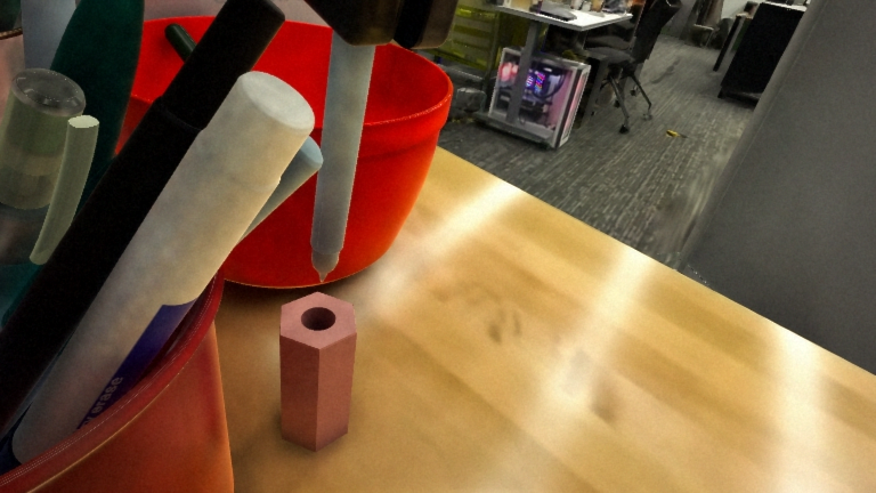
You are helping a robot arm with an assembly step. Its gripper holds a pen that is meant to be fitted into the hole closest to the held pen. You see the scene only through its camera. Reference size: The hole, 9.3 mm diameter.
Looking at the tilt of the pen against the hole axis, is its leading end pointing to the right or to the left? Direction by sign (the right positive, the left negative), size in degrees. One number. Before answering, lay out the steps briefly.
Leading end at (321, 281)
50 mm back along its center line: (344, 115)
If it were straight, that would be at (328, 100)
The difference has a component of 15.7 px to the right
At about 4.88 px/mm, that's 15.7 / 4.88 = 3.2 mm
Its back end leans asin(3.2 / 50) = 4° that way, so its leading end points to the left
So: -4
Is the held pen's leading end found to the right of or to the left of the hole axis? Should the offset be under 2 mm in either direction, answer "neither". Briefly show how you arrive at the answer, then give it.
Leading end at (321, 281), hole at (318, 318)
Gap along the axis ≈ 9.1 mm
Pushed straight in, it lands at (320, 306)
Its miss has a component of 2.0 px to the right
Scale that way ≈ 3.72 px/mm
Offset = 2.0 / 3.72 = 0.5 mm
So: neither
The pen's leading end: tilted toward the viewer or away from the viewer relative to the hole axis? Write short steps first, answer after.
Leading end at (321, 281)
50 mm back along its center line: (344, 115)
If it were straight, that would be at (328, 100)
The difference has a component of 11.2 px toward the viewer
At about 1.68 px/mm, that's 11.2 / 1.68 = 6.7 mm
Its back end leans asin(6.7 / 50) = 8° that way, so its leading end points away from the viewer
So: away
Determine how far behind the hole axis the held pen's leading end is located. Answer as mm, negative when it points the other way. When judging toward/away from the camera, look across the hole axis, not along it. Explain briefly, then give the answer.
Leading end at (321, 281), hole at (318, 318)
Gap along the axis ≈ 9.1 mm
Pushed straight in, it lands at (320, 306)
Its miss has a component of 11.9 px away from the viewer
Scale that way ≈ 2.47 px/mm
Offset = 11.9 / 2.47 = 4.8 mm
So: 4.8
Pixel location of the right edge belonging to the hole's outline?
(335, 318)
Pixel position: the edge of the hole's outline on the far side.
(318, 307)
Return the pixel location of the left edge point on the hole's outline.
(300, 318)
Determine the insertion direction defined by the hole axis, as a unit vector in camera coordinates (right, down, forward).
[-0.16, 0.82, 0.56]
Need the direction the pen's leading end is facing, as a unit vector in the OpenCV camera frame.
[-0.24, 0.73, 0.64]
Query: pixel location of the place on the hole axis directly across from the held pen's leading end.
(319, 293)
